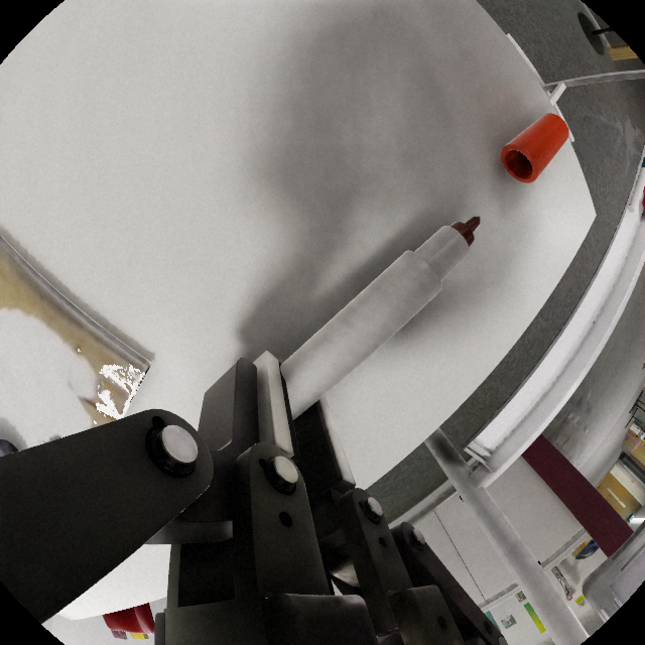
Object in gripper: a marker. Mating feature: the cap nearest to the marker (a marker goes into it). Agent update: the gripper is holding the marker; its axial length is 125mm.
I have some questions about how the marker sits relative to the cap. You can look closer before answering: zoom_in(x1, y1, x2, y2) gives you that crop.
zoom_in(410, 90, 610, 290)
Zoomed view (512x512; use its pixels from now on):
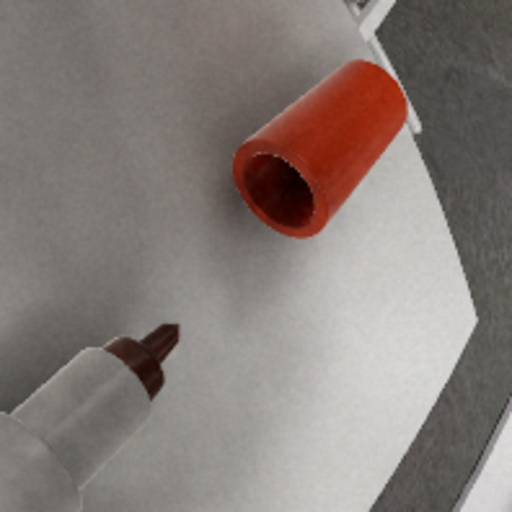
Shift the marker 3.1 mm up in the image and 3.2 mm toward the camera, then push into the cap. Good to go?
No. That move goes the wrong way. Move the marker 3.1 mm up in the image and 3.2 mm away from the camera. Then push it straight in.
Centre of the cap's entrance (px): (277, 191)
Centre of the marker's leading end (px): (180, 323)
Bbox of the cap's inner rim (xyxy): [242, 155, 313, 227]
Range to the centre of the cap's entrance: 11.5 cm
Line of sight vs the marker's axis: 58.8 deg
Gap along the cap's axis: 31.4 mm
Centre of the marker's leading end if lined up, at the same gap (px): (153, 313)
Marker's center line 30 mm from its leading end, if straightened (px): (13, 484)
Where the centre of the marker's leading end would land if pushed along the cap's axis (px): (303, 198)
